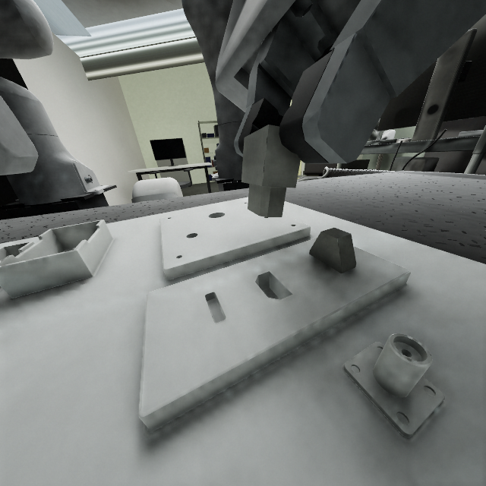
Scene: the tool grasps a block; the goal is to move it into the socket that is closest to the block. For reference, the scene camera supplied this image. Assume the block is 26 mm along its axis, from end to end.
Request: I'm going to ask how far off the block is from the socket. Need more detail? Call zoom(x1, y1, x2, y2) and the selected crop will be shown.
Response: zoom(150, 80, 420, 350)
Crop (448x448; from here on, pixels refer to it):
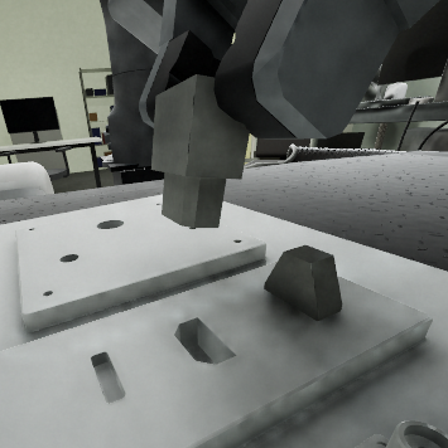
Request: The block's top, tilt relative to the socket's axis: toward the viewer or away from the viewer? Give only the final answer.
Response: away
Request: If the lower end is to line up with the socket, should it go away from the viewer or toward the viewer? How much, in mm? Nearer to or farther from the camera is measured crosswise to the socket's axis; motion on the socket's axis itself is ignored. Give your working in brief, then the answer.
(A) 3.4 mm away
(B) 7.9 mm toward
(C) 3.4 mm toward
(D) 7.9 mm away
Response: Lower end at [186, 219], socket at [199, 340]
Gap along the axis ≈ 34.0 mm
Pushed straight in, it lands at [189, 332]
Its miss has a component of 8.0 px away from the viewer
Scale that way ≈ 2.35 px/mm
Offset = 8.0 / 2.35 = 3.4 mm
Final answer: C
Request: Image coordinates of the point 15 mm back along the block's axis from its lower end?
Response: [193, 151]
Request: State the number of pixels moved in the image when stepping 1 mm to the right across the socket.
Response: 3.6
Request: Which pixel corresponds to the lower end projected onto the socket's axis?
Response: [199, 223]
